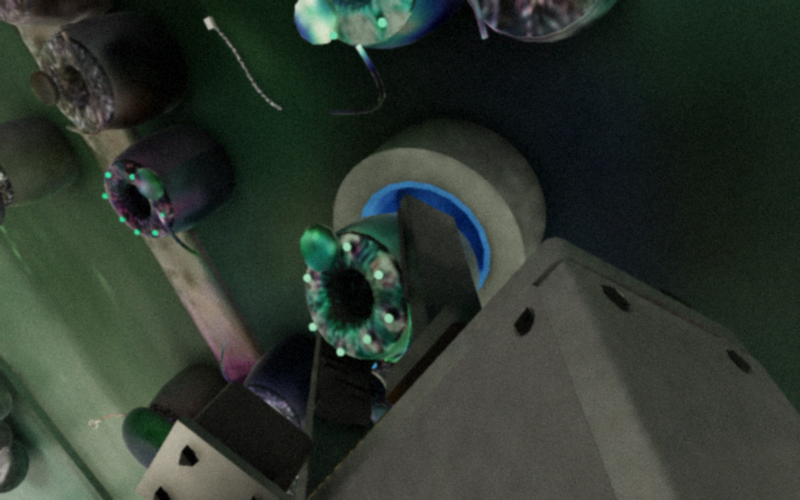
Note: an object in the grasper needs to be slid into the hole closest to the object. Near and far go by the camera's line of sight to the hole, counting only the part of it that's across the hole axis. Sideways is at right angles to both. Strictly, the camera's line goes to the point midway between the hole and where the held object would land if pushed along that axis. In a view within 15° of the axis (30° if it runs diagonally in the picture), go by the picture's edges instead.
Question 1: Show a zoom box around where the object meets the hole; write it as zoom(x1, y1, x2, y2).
zoom(260, 140, 560, 440)
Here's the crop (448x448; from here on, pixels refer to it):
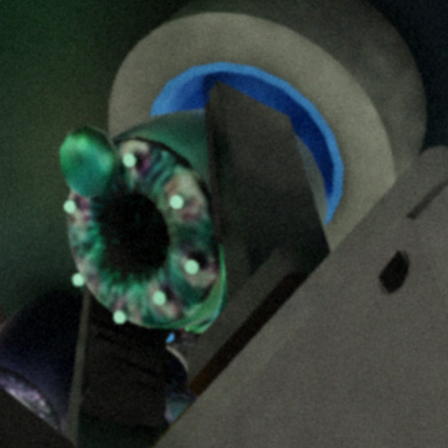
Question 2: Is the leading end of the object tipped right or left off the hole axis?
right
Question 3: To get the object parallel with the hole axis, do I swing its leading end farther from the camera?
no
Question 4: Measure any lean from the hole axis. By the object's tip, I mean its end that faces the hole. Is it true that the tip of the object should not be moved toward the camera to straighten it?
No
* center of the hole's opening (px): (240, 160)
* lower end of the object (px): (247, 199)
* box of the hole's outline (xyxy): [156, 72, 333, 240]
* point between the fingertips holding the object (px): (183, 197)
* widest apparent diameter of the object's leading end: 182 px
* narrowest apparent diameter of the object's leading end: 150 px
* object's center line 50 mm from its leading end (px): (125, 237)
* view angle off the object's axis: 34°
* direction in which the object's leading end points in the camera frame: [0.57, -0.13, 0.81]
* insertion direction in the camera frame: [0.42, -0.49, 0.76]
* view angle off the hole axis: 39°
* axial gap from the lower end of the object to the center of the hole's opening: 9.6 mm
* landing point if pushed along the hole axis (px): (260, 181)
